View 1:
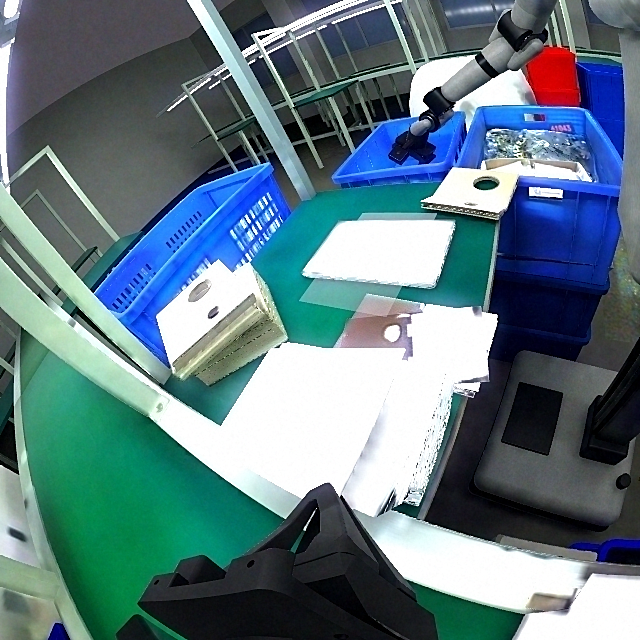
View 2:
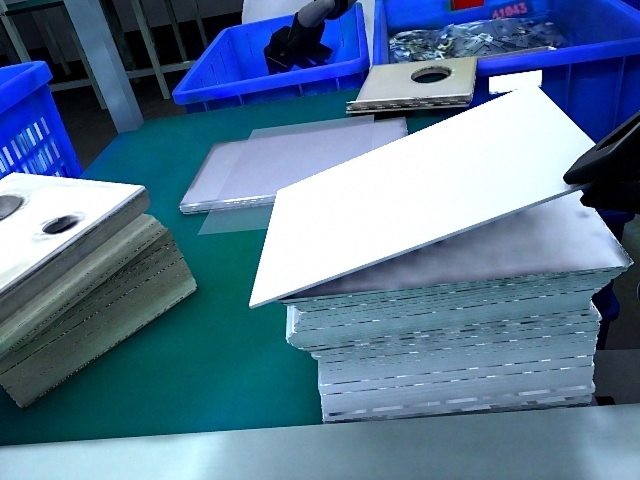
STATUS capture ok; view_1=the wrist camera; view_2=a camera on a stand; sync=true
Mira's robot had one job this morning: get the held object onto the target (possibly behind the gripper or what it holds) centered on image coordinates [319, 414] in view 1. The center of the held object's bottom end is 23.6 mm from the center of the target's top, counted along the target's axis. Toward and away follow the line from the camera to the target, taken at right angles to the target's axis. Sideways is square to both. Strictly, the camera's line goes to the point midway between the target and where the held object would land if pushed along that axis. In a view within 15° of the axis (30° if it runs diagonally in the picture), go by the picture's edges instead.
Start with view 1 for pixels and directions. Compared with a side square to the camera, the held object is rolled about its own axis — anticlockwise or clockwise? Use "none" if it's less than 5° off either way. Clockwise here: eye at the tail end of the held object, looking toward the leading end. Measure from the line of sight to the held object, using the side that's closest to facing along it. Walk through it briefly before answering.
Across its leading end, its midline runs from (254, 472) to (324, 350)
Square to the camera, that would run from (245, 463) to (336, 352)
So it's rolled about 16° anticlockwise
=> anticlockwise
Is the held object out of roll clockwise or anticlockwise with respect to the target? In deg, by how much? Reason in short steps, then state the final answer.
Across its leading end, its midline runs from (254, 472) to (324, 350)
Matched to the target, that would run from (253, 471) to (325, 350)
So it's rolled about 1° anticlockwise
=> 1° anticlockwise
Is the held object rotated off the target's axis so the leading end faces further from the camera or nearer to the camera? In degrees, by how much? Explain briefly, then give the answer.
If it were straight, the held object would be seen about 38° from end-on
It's seen about 54° from end-on
Its tail end leans 54 - 38 = 16° further from the camera, so its leading end points nearer to the camera
=> 16° nearer
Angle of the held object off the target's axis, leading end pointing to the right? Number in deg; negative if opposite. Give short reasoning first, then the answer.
Leading end at (291, 408)
10 mm back along its center line: (283, 401)
If it were straight, that would be at (285, 402)
The difference has a component of 0.8 px to the left
At about 1.37 px/mm, that's 0.8 / 1.37 = 0.6 mm
Its tail end leans asin(0.6 / 10) = 3° that way, so its leading end points to the right
=> 3
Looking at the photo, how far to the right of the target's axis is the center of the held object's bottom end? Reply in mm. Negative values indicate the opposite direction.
-11.8
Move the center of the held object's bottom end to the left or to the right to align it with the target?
right
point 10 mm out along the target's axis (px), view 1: (314, 408)
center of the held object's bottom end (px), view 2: (407, 186)
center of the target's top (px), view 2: (428, 215)
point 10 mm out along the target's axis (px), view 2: (426, 198)
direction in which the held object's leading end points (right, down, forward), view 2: [0.43, 0.78, 0.46]
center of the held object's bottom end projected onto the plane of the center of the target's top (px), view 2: (411, 227)
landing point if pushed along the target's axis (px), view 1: (305, 420)
